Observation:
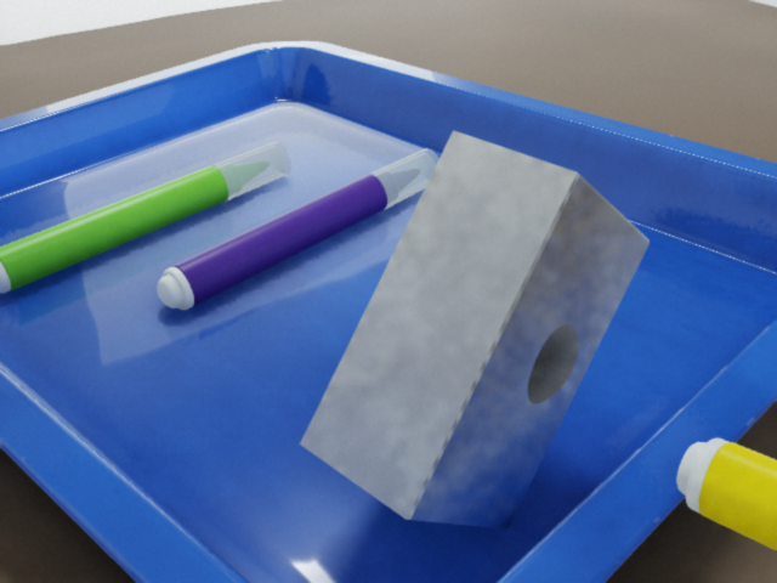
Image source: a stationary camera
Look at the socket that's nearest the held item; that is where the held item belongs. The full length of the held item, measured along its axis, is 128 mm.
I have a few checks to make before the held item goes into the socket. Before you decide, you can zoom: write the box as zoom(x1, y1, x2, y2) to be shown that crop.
zoom(327, 133, 777, 583)
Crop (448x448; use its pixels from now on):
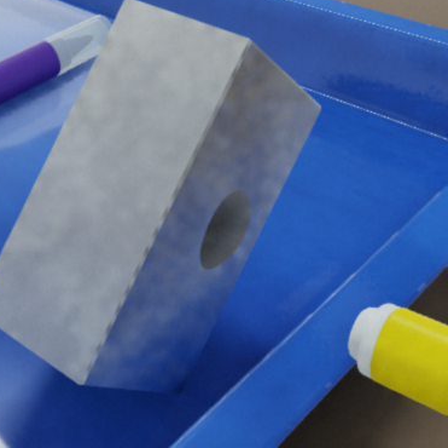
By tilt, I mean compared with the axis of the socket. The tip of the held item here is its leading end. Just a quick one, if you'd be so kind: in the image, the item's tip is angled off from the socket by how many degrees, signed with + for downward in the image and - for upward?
+3.9°
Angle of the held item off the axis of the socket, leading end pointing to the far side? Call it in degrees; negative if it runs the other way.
5.8
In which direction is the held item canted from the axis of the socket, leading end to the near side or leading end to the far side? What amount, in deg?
5.8° to the far side
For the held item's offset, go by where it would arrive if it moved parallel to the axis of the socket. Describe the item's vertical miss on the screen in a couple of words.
Too far down
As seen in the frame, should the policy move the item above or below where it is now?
Above
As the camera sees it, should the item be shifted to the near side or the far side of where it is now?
the far side
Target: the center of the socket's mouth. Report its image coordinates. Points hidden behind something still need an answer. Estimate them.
(226, 230)
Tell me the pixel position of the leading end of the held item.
(359, 330)
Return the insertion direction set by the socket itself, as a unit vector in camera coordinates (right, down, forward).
[-0.71, -0.36, 0.60]
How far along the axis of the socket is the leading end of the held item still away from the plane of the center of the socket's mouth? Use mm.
37.7 mm
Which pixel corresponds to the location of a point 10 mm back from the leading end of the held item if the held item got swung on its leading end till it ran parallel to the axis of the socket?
(406, 354)
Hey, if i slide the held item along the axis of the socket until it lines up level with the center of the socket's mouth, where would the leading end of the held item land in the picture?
(208, 251)
